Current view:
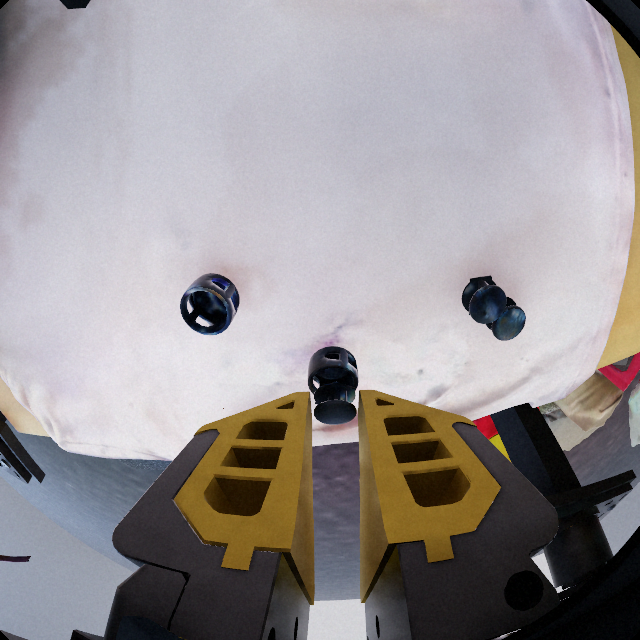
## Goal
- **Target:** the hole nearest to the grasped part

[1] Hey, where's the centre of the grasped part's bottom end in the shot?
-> (334, 394)

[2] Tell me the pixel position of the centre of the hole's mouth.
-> (333, 384)

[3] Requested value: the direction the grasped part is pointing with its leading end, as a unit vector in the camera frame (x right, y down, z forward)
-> [0.01, -0.67, 0.74]

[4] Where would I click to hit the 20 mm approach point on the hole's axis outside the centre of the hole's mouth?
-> (333, 434)

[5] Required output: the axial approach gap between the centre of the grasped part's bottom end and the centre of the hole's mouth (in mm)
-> 1.9 mm

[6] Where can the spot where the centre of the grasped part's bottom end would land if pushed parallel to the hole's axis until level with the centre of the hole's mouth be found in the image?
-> (334, 390)

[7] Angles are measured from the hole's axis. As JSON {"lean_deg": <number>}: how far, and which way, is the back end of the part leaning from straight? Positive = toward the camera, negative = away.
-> {"lean_deg": -11.5}

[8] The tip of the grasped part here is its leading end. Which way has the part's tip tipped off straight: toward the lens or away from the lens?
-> Toward the lens, by 11.5°.

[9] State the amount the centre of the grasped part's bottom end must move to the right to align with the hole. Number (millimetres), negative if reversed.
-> -0.4

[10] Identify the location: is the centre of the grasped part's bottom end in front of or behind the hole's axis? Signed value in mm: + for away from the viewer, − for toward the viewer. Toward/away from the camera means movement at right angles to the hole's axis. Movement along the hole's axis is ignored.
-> 2.6
